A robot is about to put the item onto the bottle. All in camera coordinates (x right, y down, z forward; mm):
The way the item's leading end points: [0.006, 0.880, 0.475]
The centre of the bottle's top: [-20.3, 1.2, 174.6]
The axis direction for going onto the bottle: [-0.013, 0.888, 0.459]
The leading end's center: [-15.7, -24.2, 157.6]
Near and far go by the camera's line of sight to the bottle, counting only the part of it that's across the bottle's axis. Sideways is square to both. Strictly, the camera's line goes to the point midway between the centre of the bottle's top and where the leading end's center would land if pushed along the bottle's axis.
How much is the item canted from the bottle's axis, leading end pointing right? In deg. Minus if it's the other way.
1.2
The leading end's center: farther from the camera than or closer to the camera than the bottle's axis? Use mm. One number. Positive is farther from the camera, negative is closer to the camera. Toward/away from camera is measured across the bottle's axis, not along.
-3.9
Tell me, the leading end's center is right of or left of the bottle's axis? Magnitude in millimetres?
3.8 mm right
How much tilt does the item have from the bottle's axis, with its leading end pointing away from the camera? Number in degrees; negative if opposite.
0.9
